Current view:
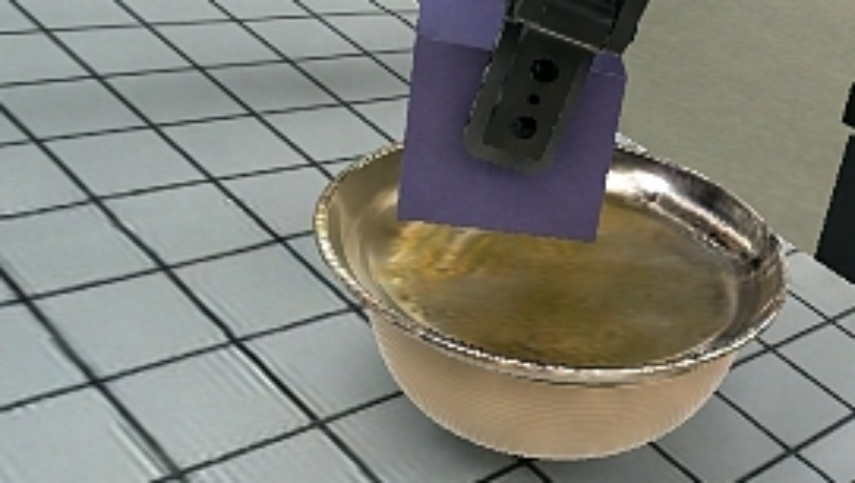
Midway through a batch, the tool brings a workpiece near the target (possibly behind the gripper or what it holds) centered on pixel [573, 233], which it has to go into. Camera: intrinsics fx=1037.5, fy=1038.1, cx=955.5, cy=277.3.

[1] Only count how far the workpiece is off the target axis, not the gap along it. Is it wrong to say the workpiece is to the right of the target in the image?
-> Yes
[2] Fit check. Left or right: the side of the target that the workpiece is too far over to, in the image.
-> Left
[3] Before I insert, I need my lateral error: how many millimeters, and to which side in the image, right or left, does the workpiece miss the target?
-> 22.6 mm, left
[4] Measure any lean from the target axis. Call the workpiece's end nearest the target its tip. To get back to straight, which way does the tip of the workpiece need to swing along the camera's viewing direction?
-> Away from the camera
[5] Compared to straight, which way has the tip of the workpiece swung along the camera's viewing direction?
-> Toward the camera
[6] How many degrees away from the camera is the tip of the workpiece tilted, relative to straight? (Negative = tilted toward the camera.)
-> -3°
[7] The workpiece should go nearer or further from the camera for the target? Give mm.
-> Further, 9.2 mm.
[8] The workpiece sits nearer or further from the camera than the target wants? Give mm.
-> Nearer, 9.2 mm.
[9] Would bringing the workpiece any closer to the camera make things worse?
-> Yes
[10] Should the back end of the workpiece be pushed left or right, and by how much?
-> Left, 2°
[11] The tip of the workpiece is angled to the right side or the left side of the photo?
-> It is angled to the left side.
